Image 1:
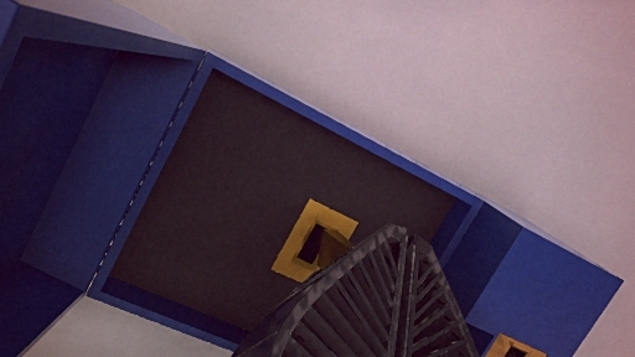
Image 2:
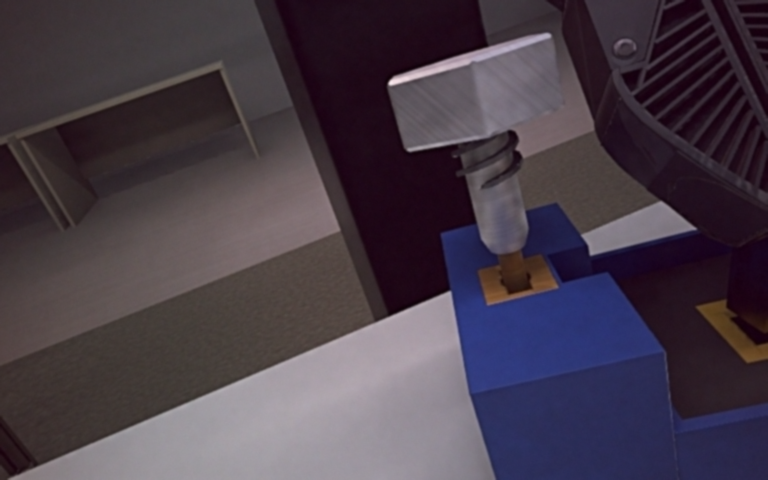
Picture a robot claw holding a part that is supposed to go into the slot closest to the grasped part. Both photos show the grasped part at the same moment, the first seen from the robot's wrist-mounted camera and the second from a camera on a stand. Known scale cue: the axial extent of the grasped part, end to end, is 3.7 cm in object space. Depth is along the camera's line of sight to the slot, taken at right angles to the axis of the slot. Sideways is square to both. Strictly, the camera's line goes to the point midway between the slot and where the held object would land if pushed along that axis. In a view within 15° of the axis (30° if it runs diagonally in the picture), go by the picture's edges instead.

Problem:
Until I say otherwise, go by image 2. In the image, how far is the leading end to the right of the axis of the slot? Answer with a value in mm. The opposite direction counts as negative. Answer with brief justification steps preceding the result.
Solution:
Leading end at x=751, y=316, slot at x=753, y=324
Gap along the axis ≈ 4.9 mm
Pushed straight in, it lands at x=751, y=331
Its miss has a component of 2.3 px to the left
Scale that way ≈ 4.58 px/mm
Offset = 2.3 / 4.58 = 0.5 mm
Final answer: -0.5
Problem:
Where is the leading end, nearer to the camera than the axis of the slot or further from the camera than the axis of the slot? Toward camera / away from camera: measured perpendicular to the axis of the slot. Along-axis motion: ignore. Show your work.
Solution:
Image 2: leading end at x=751, y=316, slot at x=753, y=324
Image 1: leading end at x=326, y=247, slot at x=314, y=245
Let g be the gap along the axis, d the offset away from image 2's camera, and s the offset to the right in image 2
s ≈ -0.5 mm
In image 2 it looks 2.0 mm out along the axis: 0.79 g + 0.61 d = 2.0
In image 1 it looks 3.2 mm across the axis (right is positive): -0.98 d - 0.18 s = 3.2
Solving: g = 5.0 mm, d = -3.2 mm
Final answer: Nearer
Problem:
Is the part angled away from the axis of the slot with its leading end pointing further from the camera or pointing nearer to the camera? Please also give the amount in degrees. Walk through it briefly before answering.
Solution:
If it were straight, the part would be seen about 53° from end-on
It's seen about 45° from end-on
Its rear end leans 53 - 45 = 8° nearer to the camera, so its leading end points further from the camera
Final answer: Further, 8°
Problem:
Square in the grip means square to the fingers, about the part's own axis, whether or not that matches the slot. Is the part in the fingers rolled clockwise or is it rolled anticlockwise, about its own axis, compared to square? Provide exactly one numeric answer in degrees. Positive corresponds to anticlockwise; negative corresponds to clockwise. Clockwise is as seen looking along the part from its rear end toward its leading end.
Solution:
+18
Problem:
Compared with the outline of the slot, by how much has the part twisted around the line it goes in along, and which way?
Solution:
Anticlockwise, 18°.
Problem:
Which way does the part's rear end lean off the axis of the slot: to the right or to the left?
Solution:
Right
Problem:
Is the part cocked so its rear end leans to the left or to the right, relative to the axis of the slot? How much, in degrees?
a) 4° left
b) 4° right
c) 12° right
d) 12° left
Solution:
b
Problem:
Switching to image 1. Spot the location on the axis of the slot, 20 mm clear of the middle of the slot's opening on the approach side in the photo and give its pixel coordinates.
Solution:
x=326, y=273
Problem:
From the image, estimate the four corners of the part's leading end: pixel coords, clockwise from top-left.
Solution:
x=322, y=228, x=336, y=230, x=330, y=266, x=317, y=265
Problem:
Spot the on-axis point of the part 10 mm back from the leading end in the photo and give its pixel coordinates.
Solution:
x=336, y=256
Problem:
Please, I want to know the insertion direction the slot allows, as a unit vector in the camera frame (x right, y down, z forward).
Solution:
[-0.17, -0.27, 0.95]
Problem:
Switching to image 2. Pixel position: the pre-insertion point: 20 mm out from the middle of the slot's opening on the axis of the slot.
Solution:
x=752, y=260
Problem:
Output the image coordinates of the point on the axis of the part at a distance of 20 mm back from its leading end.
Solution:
x=757, y=257
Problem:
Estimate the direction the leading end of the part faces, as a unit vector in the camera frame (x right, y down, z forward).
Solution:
[0.30, 0.78, 0.55]
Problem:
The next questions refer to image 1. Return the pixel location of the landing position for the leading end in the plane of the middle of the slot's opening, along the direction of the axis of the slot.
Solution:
x=323, y=241
